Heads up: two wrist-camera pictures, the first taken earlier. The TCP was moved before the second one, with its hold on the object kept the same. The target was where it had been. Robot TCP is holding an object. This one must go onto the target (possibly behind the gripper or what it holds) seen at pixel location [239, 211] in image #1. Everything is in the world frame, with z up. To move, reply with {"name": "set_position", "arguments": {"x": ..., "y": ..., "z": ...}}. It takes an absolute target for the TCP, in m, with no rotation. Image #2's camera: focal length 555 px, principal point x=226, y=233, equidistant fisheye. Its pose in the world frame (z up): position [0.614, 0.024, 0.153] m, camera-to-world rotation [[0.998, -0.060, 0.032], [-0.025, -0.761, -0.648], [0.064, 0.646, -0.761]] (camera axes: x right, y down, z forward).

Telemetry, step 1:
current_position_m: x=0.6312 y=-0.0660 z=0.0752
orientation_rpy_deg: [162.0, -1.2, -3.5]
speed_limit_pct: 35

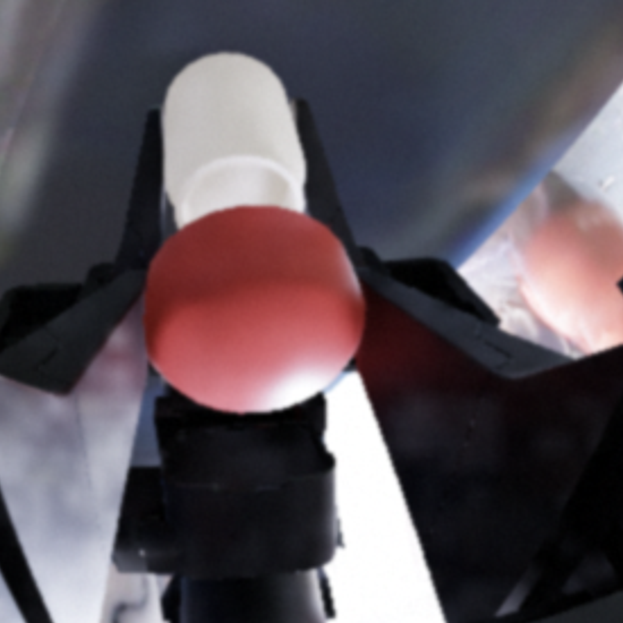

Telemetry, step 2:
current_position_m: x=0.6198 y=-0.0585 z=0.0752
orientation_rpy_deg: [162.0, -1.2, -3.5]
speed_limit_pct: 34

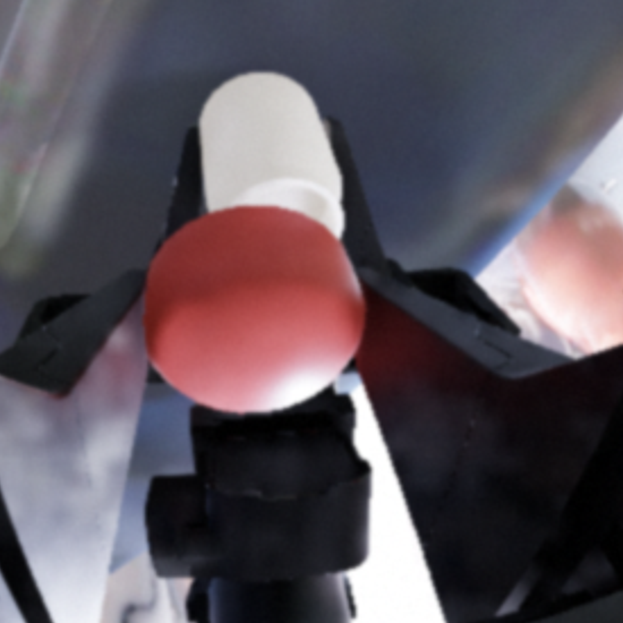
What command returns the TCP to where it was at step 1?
{"name": "set_position", "arguments": {"x": 0.6312, "y": -0.0660, "z": 0.0752}}
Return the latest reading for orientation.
[162.0, -1.2, -3.5]
